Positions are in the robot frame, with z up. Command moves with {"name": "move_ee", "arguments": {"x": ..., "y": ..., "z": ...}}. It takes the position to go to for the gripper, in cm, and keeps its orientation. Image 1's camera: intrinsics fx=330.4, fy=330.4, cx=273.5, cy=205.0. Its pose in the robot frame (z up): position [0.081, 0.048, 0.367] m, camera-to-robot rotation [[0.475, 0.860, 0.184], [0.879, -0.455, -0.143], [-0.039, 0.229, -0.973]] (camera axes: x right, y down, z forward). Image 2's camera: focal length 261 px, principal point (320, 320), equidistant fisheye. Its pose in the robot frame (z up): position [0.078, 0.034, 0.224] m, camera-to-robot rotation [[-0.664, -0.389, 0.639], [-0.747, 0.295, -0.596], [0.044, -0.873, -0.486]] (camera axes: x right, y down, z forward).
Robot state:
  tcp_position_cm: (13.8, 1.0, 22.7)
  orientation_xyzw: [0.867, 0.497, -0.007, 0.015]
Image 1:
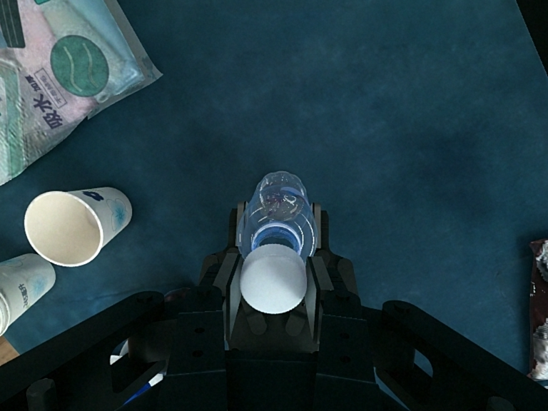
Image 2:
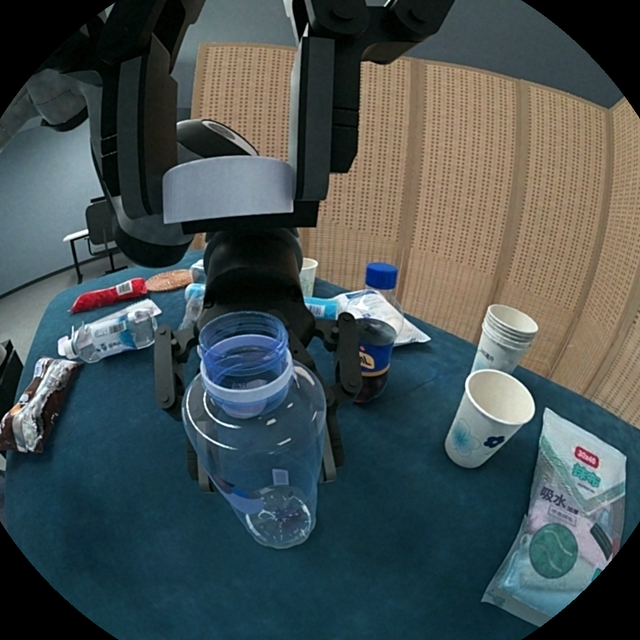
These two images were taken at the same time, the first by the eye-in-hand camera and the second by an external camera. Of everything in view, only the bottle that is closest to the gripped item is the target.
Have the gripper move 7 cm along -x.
{"name": "move_ee", "arguments": {"x": 6.8, "y": 1.0, "z": 22.7}}
